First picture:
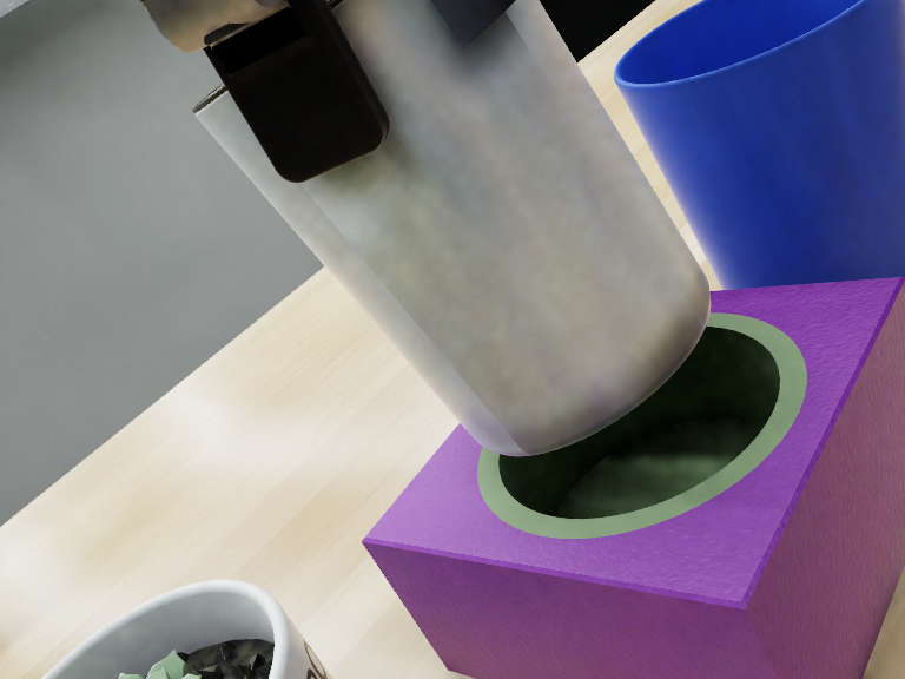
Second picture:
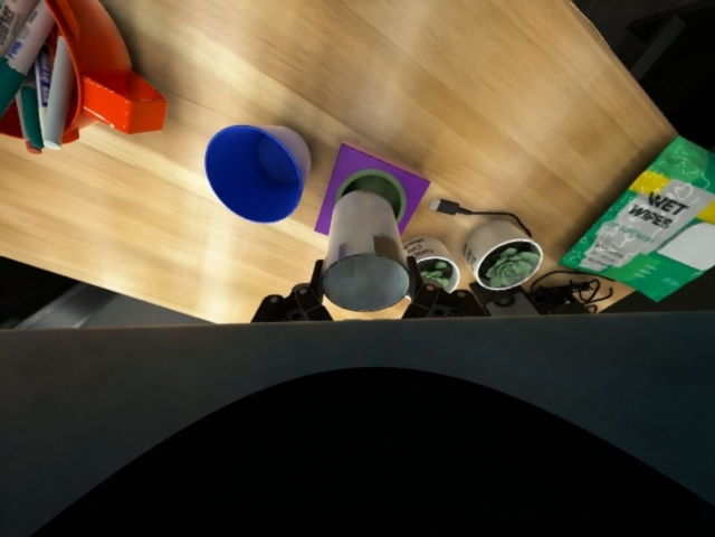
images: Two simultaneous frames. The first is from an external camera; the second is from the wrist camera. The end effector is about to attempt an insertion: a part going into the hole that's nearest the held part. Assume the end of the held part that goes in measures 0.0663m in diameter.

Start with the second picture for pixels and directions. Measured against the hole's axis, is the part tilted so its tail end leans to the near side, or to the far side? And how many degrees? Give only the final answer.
Far side, 10 deg
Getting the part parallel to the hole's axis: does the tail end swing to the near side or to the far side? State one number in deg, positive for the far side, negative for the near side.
-10
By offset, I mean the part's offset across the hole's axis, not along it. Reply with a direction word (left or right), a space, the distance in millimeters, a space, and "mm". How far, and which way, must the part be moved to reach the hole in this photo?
right 9 mm
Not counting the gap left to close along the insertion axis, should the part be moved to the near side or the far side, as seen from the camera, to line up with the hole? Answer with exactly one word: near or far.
near
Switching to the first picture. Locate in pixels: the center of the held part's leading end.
(591, 363)
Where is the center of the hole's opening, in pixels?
(631, 413)
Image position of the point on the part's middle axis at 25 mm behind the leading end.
(532, 281)
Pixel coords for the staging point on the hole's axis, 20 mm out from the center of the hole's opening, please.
(598, 344)
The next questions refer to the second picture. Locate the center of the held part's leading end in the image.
(362, 216)
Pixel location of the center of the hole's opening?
(370, 206)
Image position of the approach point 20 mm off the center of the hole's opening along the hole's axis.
(371, 214)
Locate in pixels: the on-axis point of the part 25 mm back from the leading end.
(363, 230)
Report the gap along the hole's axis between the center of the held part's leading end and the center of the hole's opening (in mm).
11 mm
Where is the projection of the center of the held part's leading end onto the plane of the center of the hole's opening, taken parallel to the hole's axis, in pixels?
(362, 212)
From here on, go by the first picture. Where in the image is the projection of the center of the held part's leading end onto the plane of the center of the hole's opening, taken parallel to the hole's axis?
(608, 398)
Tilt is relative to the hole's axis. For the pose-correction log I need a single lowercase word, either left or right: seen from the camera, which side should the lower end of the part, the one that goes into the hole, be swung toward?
left
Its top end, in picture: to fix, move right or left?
right
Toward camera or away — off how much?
10 mm away from the camera.
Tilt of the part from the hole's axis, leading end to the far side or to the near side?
Near side
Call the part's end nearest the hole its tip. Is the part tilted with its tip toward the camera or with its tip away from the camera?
It's tilted 3° with its tip toward the camera.
